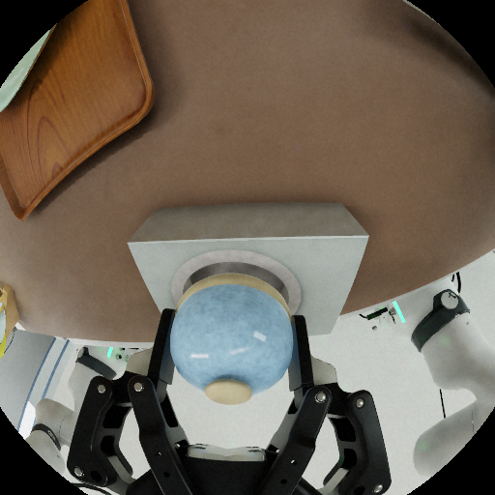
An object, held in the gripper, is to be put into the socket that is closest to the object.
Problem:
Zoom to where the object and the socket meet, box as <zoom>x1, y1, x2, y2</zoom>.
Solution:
<zoom>100, 220, 340, 460</zoom>
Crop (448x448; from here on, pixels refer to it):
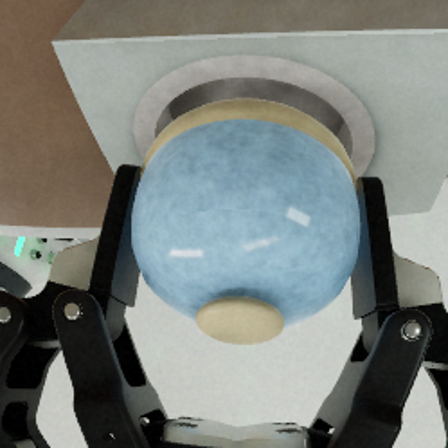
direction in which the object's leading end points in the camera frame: [-0.01, -0.34, 0.94]
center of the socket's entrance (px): [252, 154]
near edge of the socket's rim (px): [259, 77]
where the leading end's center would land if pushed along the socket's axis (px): [251, 154]

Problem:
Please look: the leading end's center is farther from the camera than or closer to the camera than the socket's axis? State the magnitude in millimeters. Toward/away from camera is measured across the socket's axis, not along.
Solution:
farther, 0.2 mm
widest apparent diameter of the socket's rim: 198 px
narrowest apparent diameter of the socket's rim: 127 px
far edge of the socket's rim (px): [248, 205]
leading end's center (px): [248, 185]

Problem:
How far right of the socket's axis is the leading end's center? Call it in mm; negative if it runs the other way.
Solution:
-0.4

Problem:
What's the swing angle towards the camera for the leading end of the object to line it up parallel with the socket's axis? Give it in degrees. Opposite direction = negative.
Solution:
15

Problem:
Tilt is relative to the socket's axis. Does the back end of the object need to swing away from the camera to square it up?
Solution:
Yes
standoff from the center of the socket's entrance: 12.5 mm

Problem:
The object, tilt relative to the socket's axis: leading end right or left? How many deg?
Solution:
left, 1 deg
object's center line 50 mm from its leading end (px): [239, 327]
